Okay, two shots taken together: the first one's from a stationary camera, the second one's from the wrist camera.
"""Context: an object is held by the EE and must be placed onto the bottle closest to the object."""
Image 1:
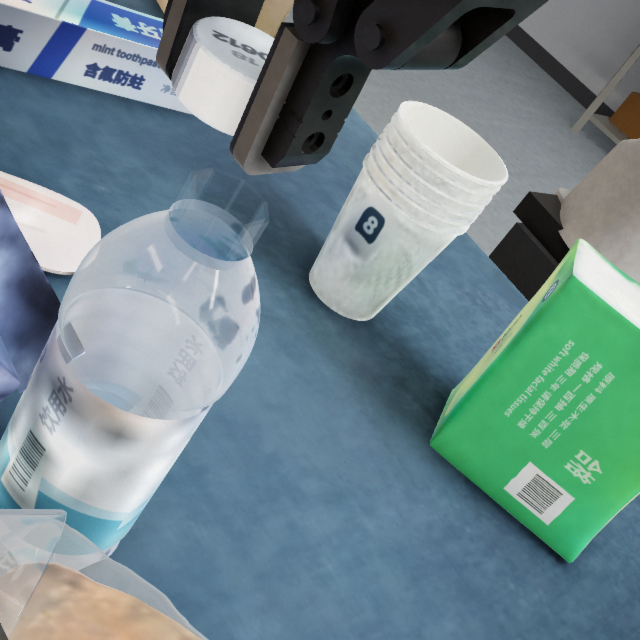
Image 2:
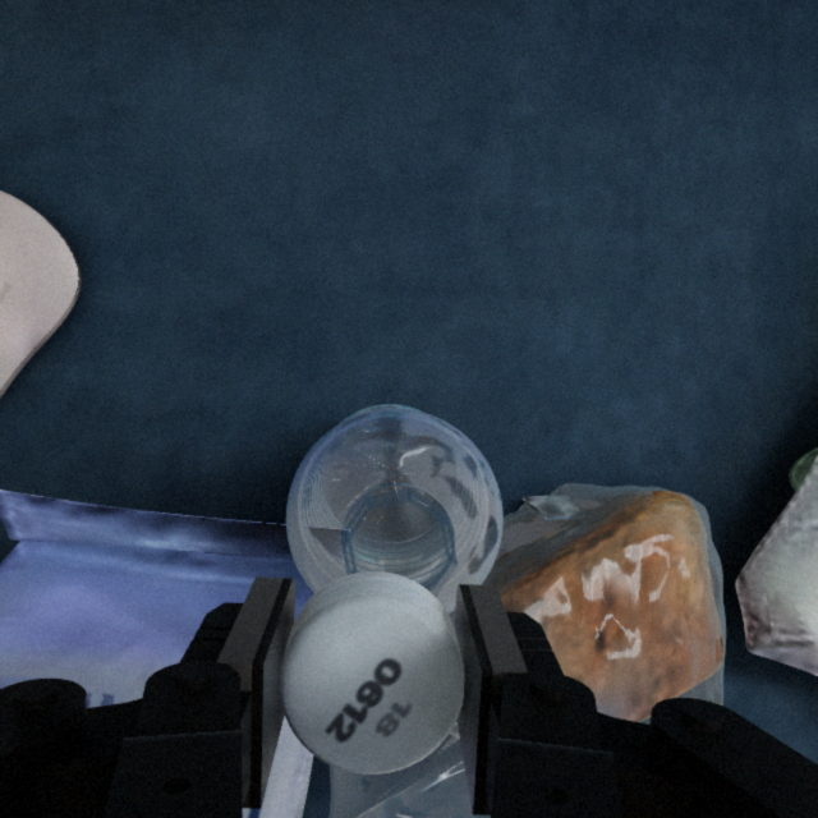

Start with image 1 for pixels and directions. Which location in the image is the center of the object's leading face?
x=227, y=105

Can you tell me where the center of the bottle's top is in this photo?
x=230, y=196

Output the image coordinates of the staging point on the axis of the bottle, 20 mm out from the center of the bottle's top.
x=263, y=138

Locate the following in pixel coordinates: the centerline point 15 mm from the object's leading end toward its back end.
x=251, y=54

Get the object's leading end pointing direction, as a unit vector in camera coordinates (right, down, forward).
[-0.45, 0.68, 0.58]

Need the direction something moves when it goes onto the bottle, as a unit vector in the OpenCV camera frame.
[-0.49, 0.68, 0.54]

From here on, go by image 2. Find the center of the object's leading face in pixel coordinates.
x=373, y=651

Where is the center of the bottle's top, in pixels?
x=399, y=553

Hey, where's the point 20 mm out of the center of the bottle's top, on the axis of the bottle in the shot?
x=402, y=574

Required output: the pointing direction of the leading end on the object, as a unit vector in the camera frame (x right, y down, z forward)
[-0.03, -0.08, 1.00]

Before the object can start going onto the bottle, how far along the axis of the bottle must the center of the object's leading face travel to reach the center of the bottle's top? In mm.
26 mm

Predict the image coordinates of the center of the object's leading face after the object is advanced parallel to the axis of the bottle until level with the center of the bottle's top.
x=373, y=612

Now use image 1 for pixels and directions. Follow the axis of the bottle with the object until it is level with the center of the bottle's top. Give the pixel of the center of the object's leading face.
x=185, y=183

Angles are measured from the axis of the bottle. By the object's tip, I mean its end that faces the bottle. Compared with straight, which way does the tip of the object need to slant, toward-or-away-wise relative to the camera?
Toward the camera

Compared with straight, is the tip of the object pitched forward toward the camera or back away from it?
The tip is pitched back away from the camera.

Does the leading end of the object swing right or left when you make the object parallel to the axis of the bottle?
Left

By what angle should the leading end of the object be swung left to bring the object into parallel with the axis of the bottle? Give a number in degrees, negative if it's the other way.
+2

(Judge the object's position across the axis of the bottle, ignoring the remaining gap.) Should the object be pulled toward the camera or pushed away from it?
pushed

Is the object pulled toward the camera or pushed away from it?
pulled

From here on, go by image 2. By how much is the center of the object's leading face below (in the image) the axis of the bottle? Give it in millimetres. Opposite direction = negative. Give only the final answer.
+13

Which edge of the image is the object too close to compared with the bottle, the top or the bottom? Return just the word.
bottom
